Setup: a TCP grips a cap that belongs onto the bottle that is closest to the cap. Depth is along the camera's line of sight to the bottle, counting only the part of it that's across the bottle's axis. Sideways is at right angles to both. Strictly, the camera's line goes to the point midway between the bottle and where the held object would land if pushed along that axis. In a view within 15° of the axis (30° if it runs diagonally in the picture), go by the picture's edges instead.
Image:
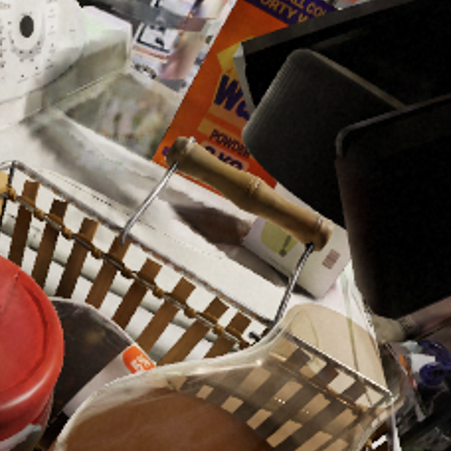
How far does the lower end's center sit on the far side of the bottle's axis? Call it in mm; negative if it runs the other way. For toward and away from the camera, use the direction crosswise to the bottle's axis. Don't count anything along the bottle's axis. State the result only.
-10.8

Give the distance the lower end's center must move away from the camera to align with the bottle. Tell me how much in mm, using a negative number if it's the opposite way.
10.8

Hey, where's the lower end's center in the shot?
(337, 187)

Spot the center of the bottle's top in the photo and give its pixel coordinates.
(347, 355)

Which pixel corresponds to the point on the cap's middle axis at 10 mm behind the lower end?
(376, 126)

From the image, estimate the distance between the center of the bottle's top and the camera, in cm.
8.6 cm

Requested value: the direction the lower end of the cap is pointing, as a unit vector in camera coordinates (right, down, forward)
[-0.45, 0.79, 0.40]

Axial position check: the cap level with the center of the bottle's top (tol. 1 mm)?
No

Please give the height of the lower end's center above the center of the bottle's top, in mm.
25.1 mm

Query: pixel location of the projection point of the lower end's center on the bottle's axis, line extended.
(439, 244)

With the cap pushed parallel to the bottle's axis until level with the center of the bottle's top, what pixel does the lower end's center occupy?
(246, 316)
